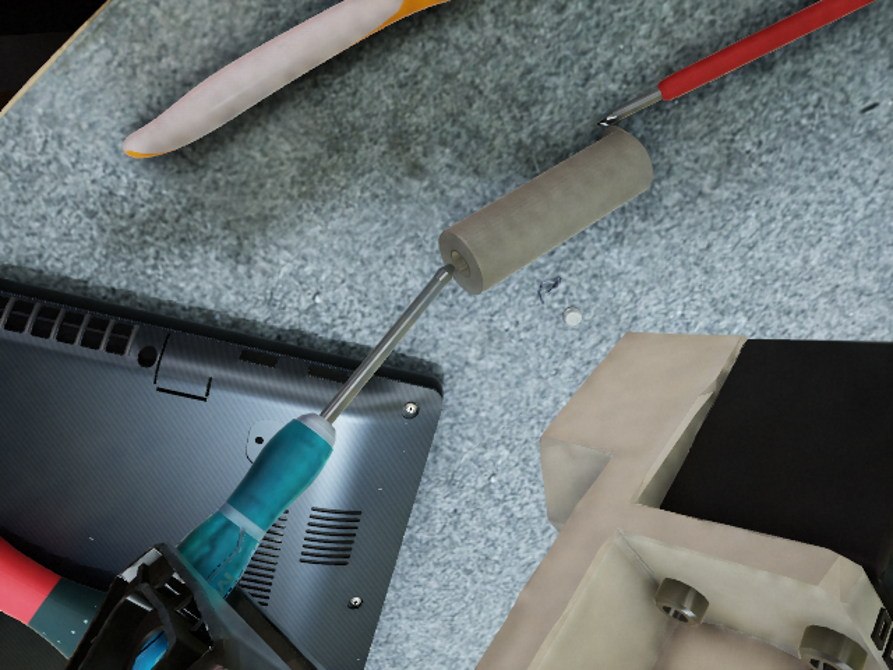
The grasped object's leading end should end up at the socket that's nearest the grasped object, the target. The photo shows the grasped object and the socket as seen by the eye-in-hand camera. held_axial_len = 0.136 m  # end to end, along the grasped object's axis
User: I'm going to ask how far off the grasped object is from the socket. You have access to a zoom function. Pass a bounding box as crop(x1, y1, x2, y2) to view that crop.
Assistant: crop(340, 210, 490, 360)
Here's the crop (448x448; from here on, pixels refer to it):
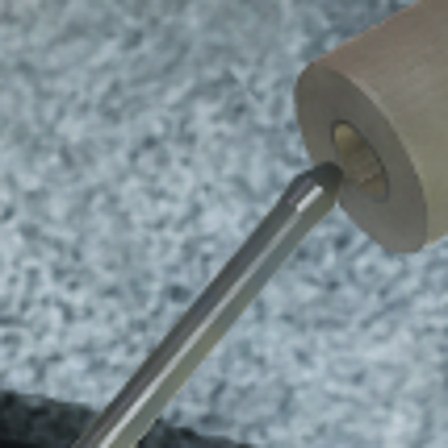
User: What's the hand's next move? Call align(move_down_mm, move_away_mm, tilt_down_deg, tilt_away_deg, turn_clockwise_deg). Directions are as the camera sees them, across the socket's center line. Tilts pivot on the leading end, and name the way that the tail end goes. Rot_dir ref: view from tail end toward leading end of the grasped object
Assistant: align(0.7, 0.1, -19, 2, 0)
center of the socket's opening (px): (359, 161)
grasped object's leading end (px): (333, 167)
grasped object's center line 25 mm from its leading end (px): (159, 386)
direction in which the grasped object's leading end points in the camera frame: [0.57, -0.75, 0.34]
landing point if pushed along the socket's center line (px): (356, 154)
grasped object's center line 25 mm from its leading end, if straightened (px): (91, 312)
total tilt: 19°
